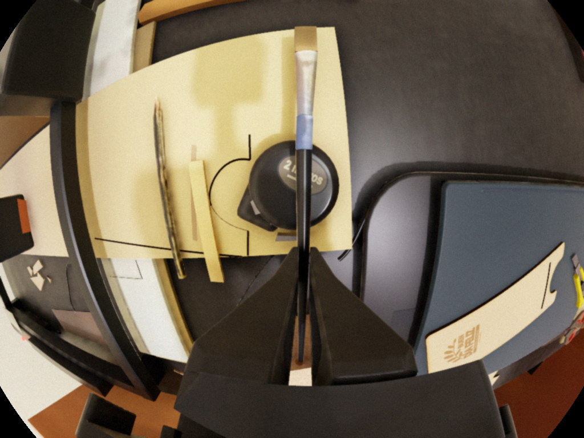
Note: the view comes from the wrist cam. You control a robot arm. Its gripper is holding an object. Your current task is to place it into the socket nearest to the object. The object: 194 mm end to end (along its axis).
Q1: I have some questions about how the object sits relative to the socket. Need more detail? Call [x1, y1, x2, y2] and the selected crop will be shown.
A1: [250, 290, 350, 390]
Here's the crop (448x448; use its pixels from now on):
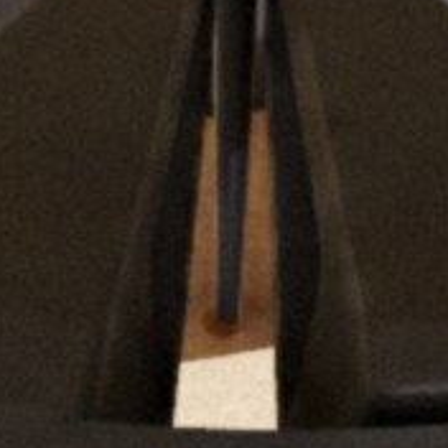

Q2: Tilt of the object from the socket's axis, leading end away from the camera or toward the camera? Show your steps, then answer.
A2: Leading end at [228, 317]
30 mm back along its center line: [234, 165]
If it were straight, that would be at [234, 171]
The difference has a component of 5.9 px away from the camera
At about 4.93 px/mm, that's 5.9 / 4.93 = 1.2 mm
Its tail end leans asin(1.2 / 30) = 2° that way, so its leading end points toward the camera
So: Toward

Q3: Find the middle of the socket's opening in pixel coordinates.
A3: [223, 321]

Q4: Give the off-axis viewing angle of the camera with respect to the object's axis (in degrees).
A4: 43

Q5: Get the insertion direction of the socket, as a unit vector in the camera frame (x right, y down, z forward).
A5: [-0.01, 0.97, 0.25]

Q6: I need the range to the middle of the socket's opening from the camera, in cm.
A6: 16.1 cm

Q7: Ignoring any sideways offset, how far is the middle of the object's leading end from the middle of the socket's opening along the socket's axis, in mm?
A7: 1.2 mm

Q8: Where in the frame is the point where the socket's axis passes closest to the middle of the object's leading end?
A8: [223, 316]

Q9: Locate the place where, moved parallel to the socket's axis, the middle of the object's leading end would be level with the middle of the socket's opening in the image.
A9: [227, 322]

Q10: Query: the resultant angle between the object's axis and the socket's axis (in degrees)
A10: 2
